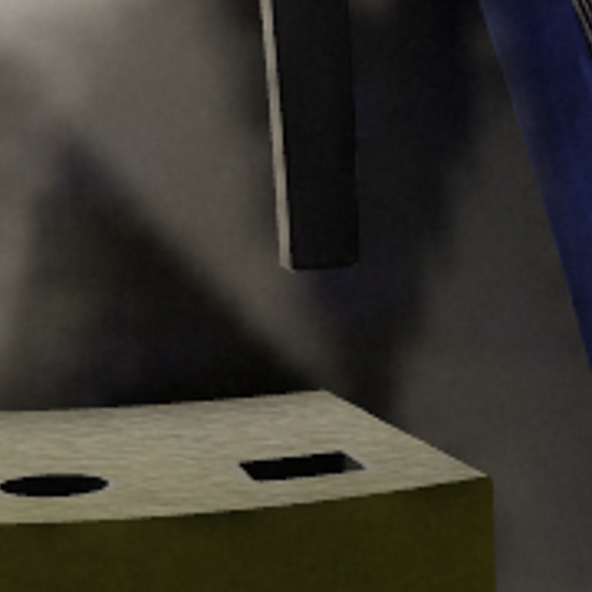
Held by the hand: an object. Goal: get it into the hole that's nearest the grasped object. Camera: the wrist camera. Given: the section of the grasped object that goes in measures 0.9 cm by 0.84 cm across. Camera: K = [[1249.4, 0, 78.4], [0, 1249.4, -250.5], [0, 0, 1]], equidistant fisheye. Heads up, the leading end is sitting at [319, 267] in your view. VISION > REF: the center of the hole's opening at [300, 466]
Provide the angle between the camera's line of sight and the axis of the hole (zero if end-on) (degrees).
78
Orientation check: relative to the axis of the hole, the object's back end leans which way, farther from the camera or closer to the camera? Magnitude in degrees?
1° closer
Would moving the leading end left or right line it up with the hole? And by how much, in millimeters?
3.5 mm left
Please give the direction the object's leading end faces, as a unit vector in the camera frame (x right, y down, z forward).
[0.04, 0.94, -0.34]
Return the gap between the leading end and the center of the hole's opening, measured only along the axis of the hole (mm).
25.9
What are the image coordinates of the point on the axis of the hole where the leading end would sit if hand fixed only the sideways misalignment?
[291, 268]
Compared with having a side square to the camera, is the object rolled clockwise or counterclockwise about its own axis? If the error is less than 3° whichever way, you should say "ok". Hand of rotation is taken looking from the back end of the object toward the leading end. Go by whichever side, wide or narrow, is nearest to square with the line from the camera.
counterclockwise
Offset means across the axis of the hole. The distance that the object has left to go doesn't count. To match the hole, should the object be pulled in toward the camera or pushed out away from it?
Pushed out
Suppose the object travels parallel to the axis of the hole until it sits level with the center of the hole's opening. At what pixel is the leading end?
[329, 469]
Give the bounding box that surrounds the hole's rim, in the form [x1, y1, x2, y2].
[236, 450, 369, 483]
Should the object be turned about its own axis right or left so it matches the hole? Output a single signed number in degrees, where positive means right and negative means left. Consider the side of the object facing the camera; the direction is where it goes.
2
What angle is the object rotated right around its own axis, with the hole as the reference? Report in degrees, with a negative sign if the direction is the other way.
-2
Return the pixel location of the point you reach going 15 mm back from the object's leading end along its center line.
[312, 147]
